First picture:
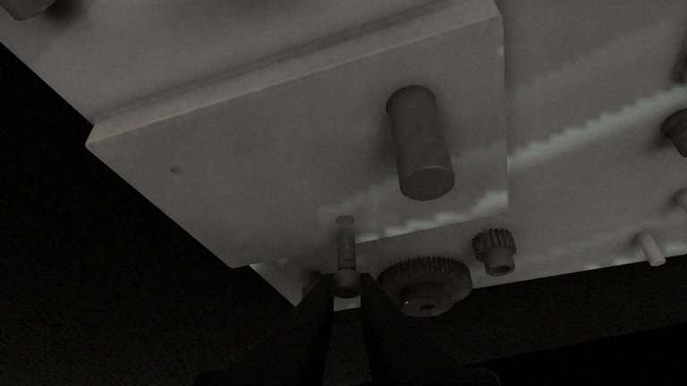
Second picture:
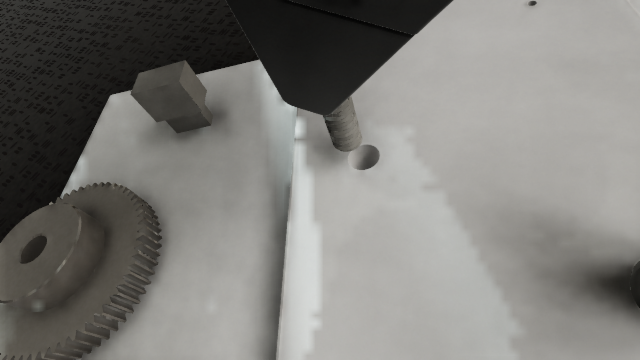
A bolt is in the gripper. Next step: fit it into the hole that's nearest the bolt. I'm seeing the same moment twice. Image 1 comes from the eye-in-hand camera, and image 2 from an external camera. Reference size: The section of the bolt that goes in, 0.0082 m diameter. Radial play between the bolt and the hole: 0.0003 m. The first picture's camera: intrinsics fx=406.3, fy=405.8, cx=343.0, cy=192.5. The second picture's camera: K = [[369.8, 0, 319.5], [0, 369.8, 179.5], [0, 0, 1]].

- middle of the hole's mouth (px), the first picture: (345, 221)
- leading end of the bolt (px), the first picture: (346, 237)
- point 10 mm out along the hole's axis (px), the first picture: (345, 238)
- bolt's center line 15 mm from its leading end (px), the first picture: (346, 265)
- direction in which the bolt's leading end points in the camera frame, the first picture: [-0.01, -0.77, 0.63]
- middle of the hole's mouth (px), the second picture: (363, 156)
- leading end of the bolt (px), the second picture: (347, 141)
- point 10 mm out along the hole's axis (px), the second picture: (356, 134)
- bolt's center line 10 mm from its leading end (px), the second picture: (339, 115)
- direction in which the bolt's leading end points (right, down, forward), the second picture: [0.26, 0.56, 0.79]
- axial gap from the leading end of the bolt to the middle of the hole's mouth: 7.1 mm
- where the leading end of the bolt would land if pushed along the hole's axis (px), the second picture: (353, 156)
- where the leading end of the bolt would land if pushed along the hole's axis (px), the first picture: (345, 224)
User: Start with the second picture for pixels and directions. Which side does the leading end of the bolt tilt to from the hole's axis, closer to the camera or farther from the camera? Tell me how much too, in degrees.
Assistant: 0.5° closer
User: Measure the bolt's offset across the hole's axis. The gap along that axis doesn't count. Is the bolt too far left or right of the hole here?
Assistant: left
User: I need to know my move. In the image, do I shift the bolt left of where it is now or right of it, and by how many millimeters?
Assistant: Right of it, 2.9 mm
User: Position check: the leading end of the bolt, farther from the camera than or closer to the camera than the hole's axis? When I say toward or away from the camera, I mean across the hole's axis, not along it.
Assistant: farther
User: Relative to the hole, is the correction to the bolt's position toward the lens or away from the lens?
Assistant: Toward the lens
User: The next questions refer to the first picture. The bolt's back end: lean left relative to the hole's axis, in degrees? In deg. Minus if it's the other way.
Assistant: 1.2
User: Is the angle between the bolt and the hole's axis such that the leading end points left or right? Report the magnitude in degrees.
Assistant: 1.2° right
